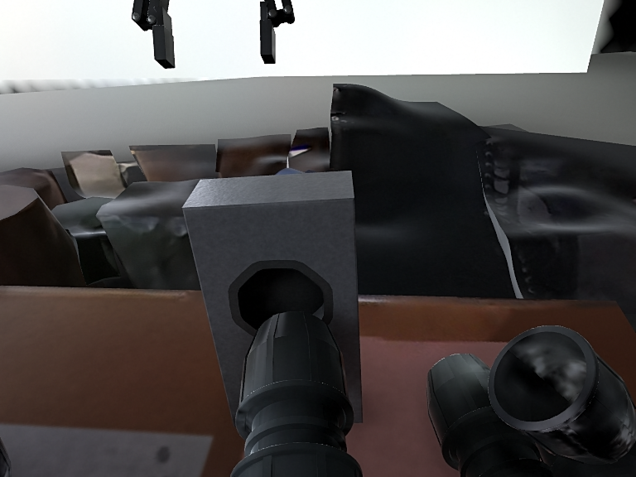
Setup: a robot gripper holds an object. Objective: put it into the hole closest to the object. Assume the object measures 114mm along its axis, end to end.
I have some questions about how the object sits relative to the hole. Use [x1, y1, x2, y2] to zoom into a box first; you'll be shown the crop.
[200, 187, 490, 477]
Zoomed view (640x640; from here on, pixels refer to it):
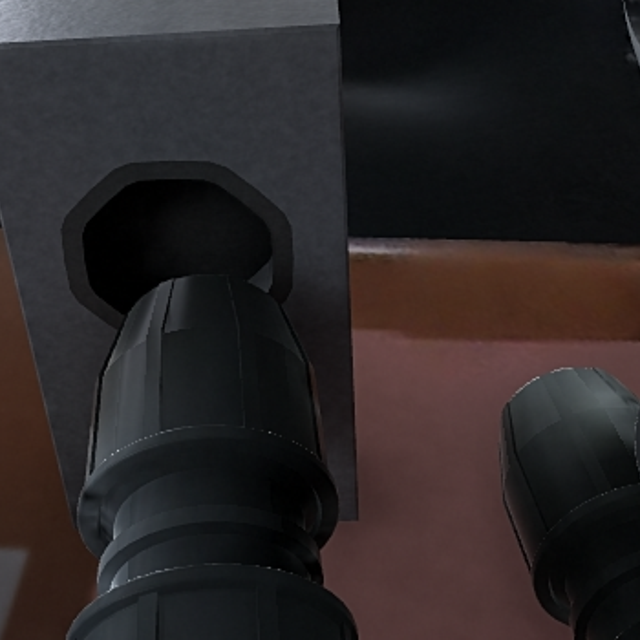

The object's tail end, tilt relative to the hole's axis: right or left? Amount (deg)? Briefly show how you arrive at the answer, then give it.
Leading end at (205, 328)
50 mm back along its center line: (210, 541)
If it were straight, that would be at (185, 522)
The difference has a component of 27.9 px right
At about 5.77 px/mm, that's 27.9 / 5.77 = 4.8 mm
Its tail end leans asin(4.8 / 50) = 6° that way, so its leading end points left
Answer: 6° right

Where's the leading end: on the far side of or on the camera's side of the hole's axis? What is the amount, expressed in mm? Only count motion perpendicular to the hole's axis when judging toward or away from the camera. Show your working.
Leading end at (205, 328), hole at (178, 258)
Gap along the axis ≈ 9.5 mm
Pushed straight in, it lands at (208, 299)
Its miss has a component of 37.1 px away from the camera
Scale that way ≈ 3.62 px/mm
Offset = 37.1 / 3.62 = 10.2 mm
Answer: 10.2 mm to the far side

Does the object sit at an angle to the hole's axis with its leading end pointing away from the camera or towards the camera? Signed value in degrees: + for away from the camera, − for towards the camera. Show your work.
If it were straight, the object would be seen about 41° from end-on
It's seen about 47° from end-on
Its tail end leans 47 - 41 = 6° away from the camera, so its leading end points towards the camera
Answer: -6
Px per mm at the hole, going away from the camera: 3.7
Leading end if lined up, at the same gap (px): (174, 286)
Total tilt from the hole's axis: 8°
